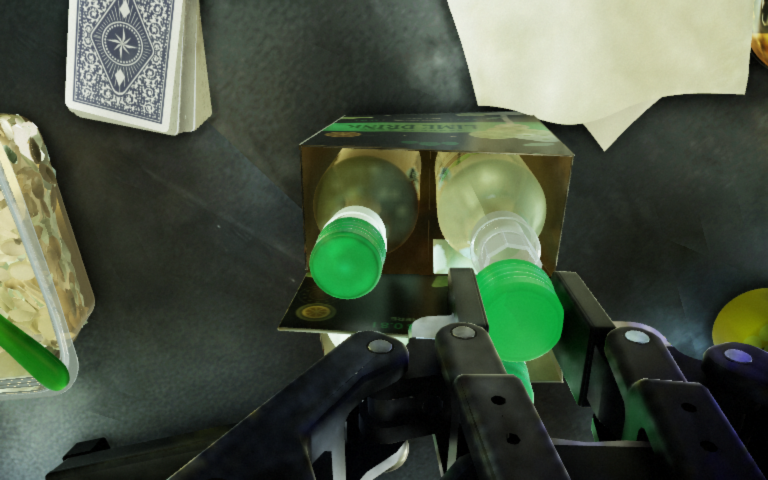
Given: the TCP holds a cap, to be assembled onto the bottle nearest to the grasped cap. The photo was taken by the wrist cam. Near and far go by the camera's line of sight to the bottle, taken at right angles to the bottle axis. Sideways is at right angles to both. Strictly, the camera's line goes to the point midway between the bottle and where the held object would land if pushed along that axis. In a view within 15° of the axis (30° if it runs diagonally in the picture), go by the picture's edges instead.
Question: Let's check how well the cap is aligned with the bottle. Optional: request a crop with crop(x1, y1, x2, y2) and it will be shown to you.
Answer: crop(440, 210, 580, 350)
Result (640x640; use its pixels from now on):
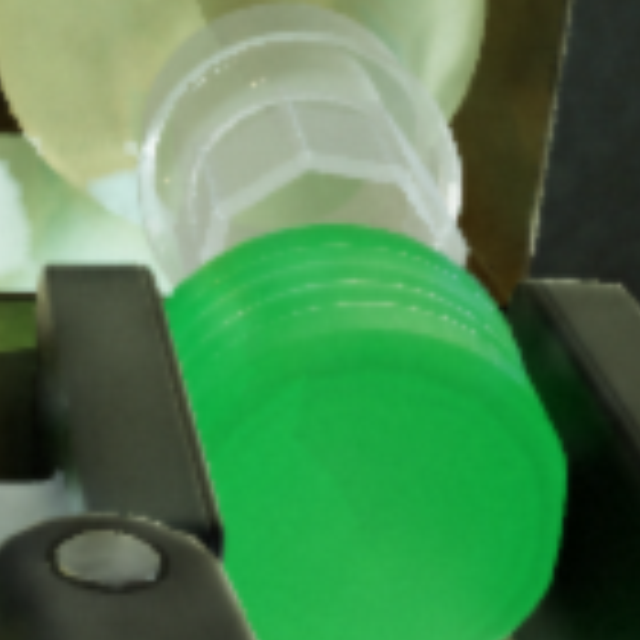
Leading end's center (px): (316, 389)
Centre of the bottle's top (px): (328, 277)
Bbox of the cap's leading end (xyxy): [125, 214, 509, 554]
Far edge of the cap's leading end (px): (368, 546)
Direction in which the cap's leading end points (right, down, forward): [0.05, -0.37, 0.93]

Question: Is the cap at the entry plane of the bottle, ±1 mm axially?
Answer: No
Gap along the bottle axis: 22 mm
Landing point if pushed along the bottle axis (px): (276, 260)
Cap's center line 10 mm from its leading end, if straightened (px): (338, 459)
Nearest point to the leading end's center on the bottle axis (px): (374, 408)

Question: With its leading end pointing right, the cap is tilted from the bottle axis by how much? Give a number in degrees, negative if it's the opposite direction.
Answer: -1

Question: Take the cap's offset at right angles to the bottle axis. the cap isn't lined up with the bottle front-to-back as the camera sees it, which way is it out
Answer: forward, toward the camera

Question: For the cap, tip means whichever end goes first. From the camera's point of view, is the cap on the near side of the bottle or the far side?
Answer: The near side.
